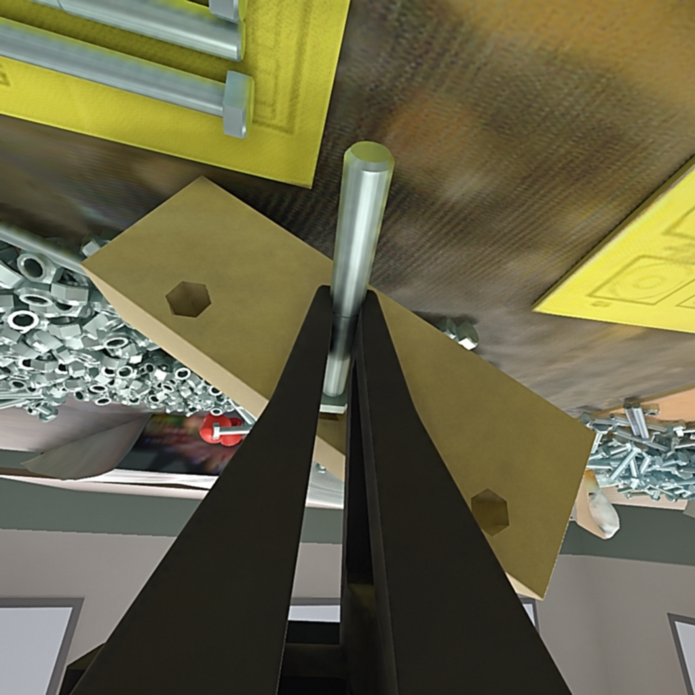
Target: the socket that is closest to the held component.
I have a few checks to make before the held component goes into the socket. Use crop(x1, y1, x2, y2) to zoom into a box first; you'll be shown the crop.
crop(220, 270, 430, 480)
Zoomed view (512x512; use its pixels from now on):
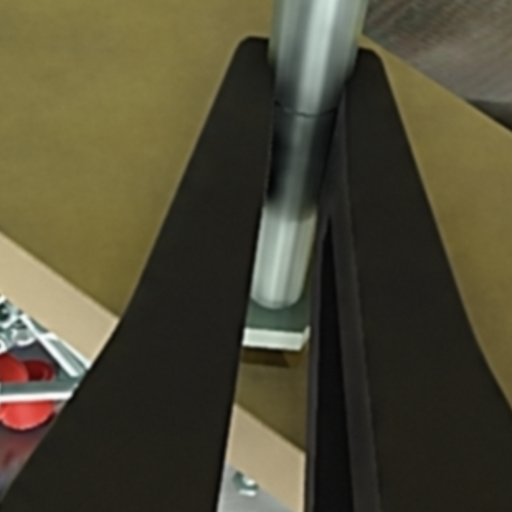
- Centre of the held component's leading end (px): (271, 303)
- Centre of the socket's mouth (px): (269, 315)
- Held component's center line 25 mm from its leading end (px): (290, 190)
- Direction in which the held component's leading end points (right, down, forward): [-0.11, 0.58, 0.81]
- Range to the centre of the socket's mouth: 12.2 cm
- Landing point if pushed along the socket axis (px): (266, 316)
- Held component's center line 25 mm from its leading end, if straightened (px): (300, 229)

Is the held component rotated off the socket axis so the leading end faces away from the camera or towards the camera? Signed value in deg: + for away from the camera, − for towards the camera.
-9

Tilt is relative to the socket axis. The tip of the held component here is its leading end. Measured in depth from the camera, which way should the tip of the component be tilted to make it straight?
Away from the camera

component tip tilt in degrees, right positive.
6

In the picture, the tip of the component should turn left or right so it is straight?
left
